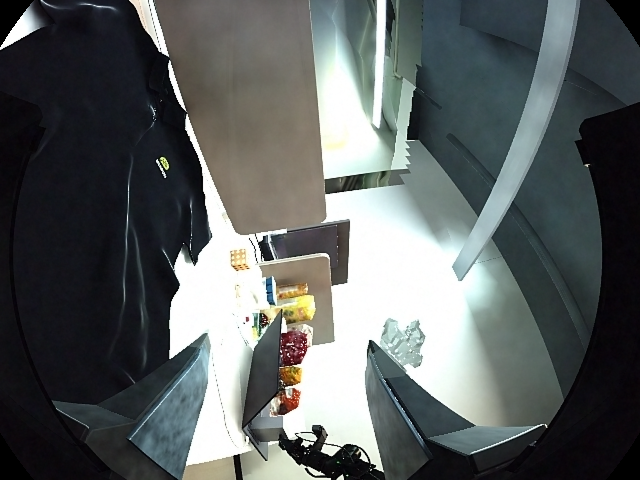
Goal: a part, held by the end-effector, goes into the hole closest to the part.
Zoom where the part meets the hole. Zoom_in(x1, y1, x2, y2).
zoom_in(230, 380, 330, 480)
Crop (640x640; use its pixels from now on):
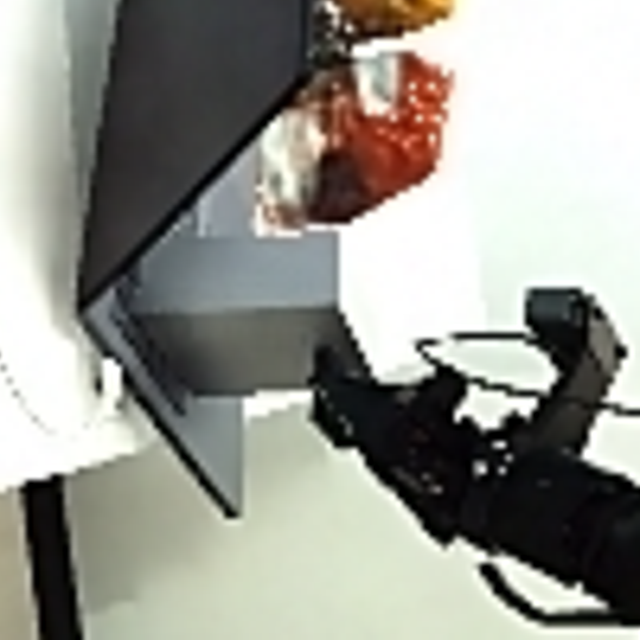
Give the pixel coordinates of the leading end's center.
[337, 364]
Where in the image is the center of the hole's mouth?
[317, 351]
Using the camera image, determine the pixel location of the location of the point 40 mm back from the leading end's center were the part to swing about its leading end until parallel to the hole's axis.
[338, 435]
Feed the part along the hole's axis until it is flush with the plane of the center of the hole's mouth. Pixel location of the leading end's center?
[337, 359]
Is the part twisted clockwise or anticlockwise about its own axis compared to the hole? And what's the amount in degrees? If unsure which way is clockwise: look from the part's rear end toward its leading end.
Unclear from this view: probably between 20° clockwise and 16° anticlockwise. A closer look or another angle would help.
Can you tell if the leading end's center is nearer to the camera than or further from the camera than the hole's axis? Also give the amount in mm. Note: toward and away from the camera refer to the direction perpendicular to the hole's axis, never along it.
Hard to tell from this view: somewhere between 4 mm nearer and 24 mm further. I'd look again from closer, or from another side.
